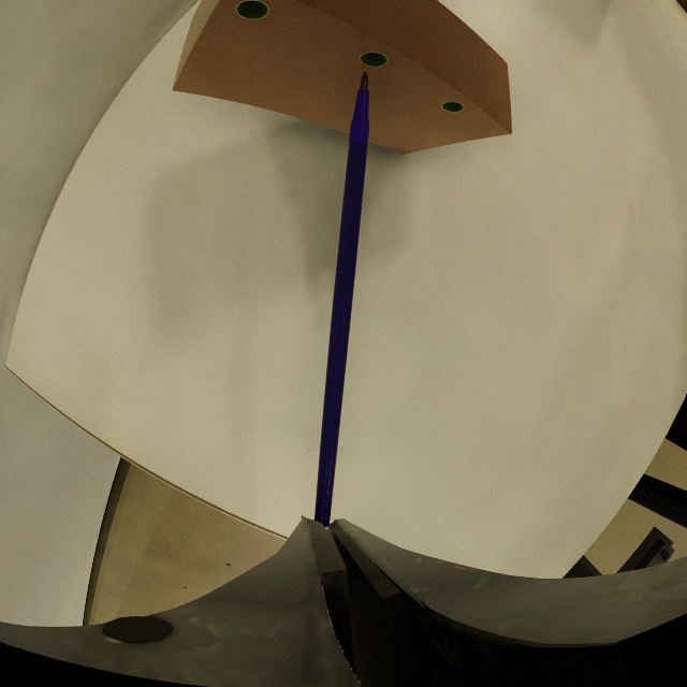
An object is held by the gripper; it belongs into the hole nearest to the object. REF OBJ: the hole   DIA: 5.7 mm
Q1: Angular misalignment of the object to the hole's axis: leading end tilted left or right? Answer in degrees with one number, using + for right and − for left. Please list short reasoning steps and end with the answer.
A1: Leading end at (365, 72)
50 mm back along its center line: (343, 288)
If it were straight, that would be at (349, 289)
The difference has a component of 5.5 px left
At about 4.89 px/mm, that's 5.5 / 4.89 = 1.1 mm
Its rear end leans asin(1.1 / 50) = 1° that way, so its leading end points right
So: 1

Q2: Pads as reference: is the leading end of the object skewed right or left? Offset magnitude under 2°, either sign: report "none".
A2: none

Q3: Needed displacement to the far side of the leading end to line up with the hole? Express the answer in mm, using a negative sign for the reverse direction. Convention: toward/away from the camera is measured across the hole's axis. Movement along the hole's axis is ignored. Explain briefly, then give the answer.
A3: Leading end at (365, 72), hole at (373, 59)
Gap along the axis ≈ 2.7 mm
Pushed straight in, it lands at (366, 63)
Its miss has a component of 4.5 px to the far side
Scale that way ≈ 2.34 px/mm
Offset = 4.5 / 2.34 = 1.9 mm
So: -1.9
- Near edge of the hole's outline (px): (374, 52)
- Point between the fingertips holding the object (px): (321, 515)
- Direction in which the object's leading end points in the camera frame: [0.10, -0.97, -0.20]
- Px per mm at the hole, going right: 4.6
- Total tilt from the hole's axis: 1°
